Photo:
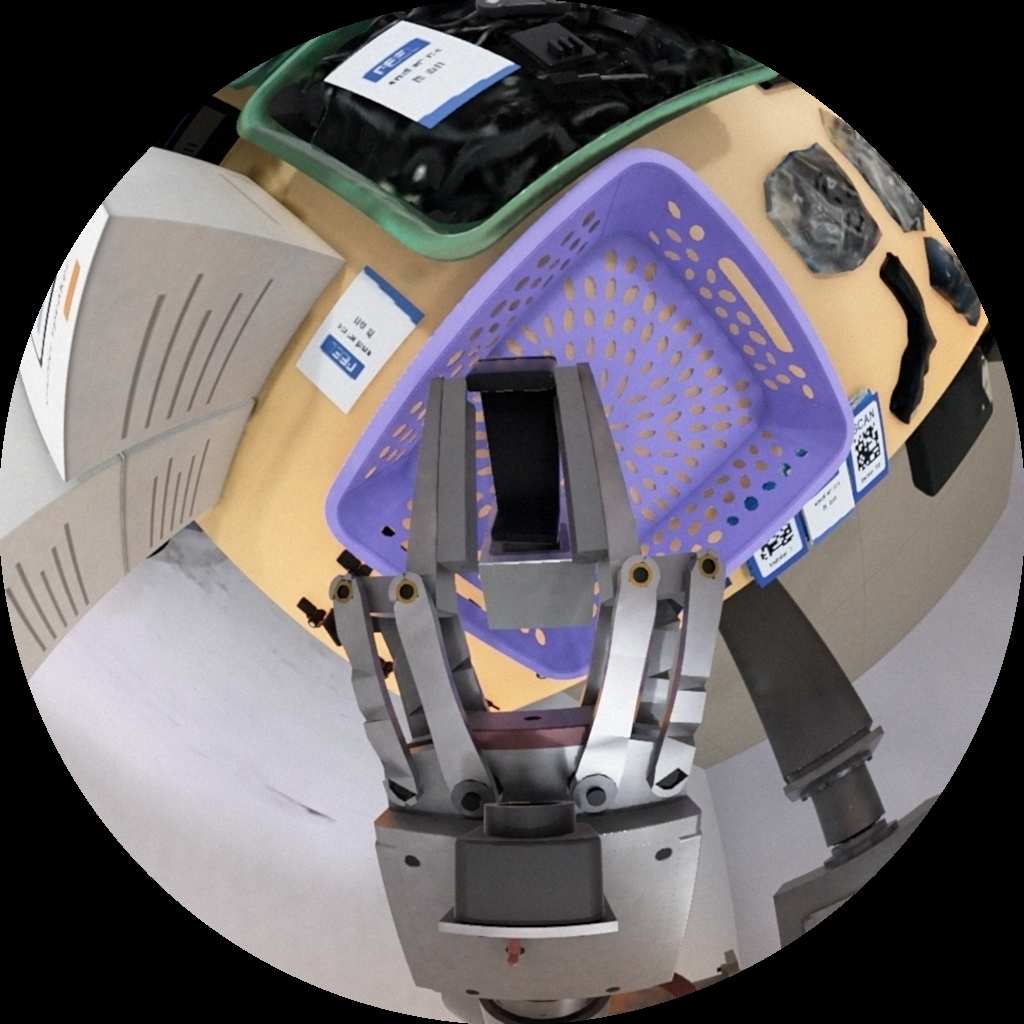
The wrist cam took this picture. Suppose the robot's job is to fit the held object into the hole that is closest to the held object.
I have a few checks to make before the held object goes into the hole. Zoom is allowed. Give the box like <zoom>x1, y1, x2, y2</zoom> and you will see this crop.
<zoom>390, 300, 690, 600</zoom>
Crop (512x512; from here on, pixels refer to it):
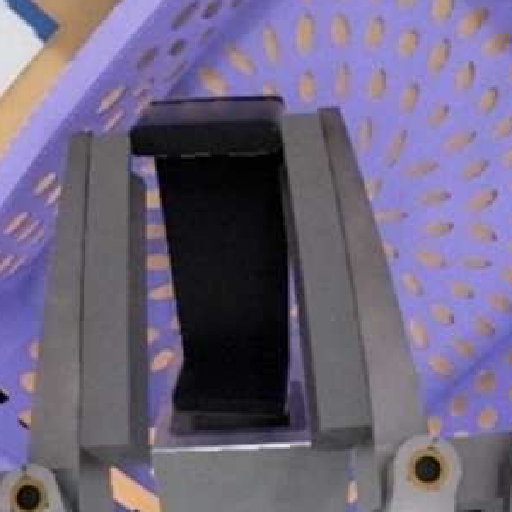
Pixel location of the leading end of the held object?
[234, 389]
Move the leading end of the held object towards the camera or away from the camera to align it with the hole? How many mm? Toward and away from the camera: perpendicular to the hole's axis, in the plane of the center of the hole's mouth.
away, 5 mm
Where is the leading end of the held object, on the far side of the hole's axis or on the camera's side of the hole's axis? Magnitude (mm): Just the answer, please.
camera's side, 5 mm
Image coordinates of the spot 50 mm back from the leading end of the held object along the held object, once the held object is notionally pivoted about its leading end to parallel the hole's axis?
[219, 205]
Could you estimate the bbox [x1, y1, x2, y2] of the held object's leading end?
[172, 362, 291, 420]
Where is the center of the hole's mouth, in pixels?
[238, 406]
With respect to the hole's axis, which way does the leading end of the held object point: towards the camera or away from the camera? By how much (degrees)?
away, 12°
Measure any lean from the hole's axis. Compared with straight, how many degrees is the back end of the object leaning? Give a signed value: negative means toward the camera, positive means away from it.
-12°
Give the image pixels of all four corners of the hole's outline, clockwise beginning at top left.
[187, 389], [289, 384], [295, 426], [180, 431]
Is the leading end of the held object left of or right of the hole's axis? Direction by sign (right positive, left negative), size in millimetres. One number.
-1
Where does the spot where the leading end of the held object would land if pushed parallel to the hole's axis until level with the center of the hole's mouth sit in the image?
[236, 415]
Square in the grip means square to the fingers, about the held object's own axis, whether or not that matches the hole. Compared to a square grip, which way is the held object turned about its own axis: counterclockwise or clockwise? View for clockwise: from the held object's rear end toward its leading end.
clockwise
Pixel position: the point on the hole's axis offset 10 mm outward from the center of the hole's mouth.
[235, 375]
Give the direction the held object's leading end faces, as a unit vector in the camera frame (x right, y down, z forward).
[0.09, 0.77, 0.63]
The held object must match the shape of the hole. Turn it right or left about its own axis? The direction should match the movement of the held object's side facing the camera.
right
